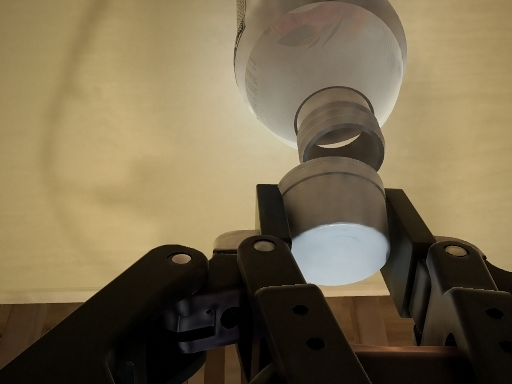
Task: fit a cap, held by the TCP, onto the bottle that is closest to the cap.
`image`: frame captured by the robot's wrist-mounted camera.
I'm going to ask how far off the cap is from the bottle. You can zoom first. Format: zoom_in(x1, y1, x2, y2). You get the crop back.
zoom_in(230, 100, 470, 340)
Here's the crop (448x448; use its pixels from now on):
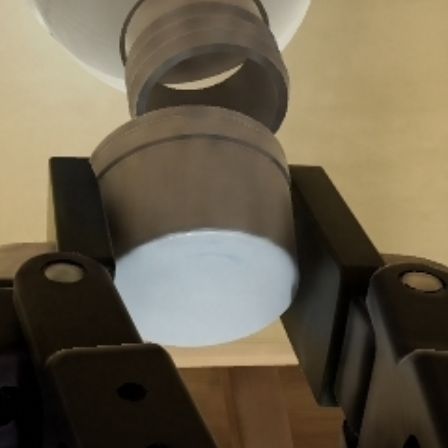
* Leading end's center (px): (184, 177)
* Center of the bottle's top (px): (211, 108)
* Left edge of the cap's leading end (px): (85, 195)
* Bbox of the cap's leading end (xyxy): [83, 104, 286, 241]
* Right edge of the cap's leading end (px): (286, 159)
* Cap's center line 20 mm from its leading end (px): (197, 276)
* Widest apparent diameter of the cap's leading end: 204 px
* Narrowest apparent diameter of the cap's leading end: 136 px
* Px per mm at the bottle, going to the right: 6.2

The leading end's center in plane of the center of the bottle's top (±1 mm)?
No
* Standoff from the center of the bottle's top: 8.5 mm
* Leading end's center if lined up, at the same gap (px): (219, 139)
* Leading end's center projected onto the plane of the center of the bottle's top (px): (178, 146)

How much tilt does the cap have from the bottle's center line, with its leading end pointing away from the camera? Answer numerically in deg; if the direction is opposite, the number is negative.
-7

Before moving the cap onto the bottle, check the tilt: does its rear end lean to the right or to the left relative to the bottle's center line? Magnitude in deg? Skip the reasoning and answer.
Left, 3°

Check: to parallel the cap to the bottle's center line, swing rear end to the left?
No

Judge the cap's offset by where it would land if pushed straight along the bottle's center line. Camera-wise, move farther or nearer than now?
Nearer
